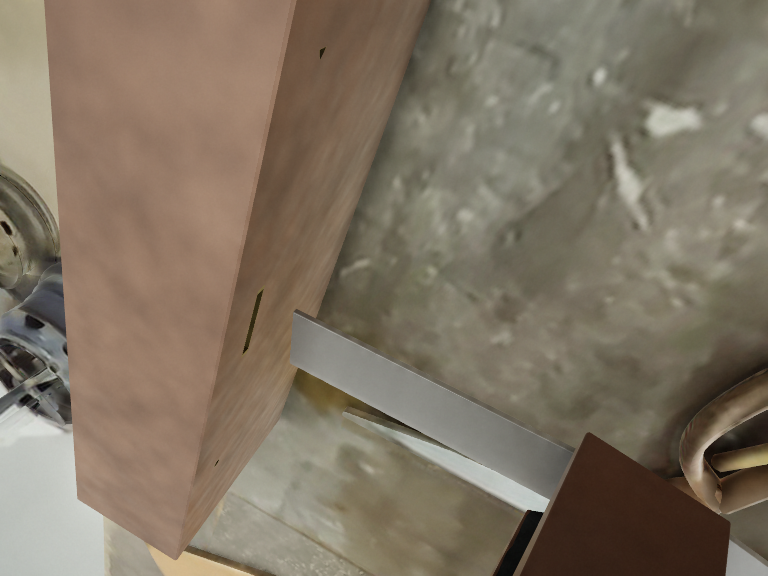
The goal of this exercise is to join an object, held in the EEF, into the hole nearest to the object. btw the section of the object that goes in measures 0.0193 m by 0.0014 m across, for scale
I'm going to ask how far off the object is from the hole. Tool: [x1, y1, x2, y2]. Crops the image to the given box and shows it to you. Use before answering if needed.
[180, 126, 630, 576]
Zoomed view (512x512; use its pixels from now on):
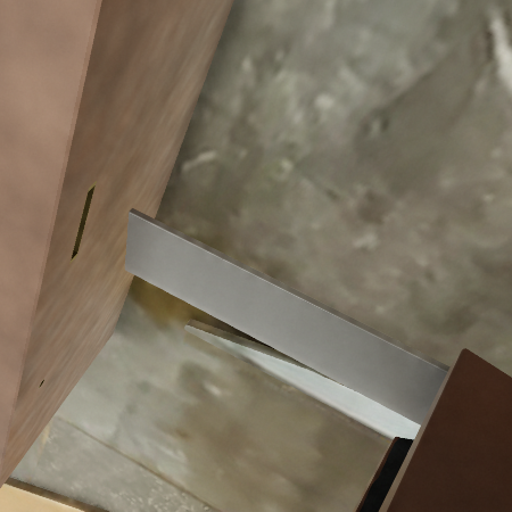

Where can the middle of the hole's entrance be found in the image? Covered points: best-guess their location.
(82, 224)

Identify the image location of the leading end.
(127, 239)

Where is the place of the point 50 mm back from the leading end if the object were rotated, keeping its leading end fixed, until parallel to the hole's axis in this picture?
(344, 363)

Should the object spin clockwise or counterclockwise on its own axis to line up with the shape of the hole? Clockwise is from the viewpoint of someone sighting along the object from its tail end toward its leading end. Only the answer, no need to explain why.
Clockwise

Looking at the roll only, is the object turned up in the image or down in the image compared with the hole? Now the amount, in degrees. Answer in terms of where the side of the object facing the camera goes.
Down, 6°

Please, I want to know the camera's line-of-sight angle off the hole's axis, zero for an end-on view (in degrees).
75°

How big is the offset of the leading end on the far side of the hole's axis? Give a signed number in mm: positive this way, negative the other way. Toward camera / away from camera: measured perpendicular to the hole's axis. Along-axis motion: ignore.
+5.5

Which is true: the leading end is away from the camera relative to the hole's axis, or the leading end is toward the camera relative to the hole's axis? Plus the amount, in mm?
Away, 5.5 mm

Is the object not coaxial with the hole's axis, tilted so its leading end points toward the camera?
No

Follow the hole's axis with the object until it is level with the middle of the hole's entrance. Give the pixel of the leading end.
(93, 220)

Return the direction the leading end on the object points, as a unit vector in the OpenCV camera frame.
[-0.88, -0.43, 0.20]

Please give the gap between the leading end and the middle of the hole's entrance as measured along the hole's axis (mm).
8.1 mm

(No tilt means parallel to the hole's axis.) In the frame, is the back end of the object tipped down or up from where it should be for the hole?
up

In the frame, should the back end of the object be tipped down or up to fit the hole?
down

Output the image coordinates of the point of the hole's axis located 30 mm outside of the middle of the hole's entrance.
(214, 300)

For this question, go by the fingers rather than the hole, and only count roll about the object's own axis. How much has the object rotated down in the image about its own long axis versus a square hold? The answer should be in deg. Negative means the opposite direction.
+5

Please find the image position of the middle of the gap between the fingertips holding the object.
(490, 452)
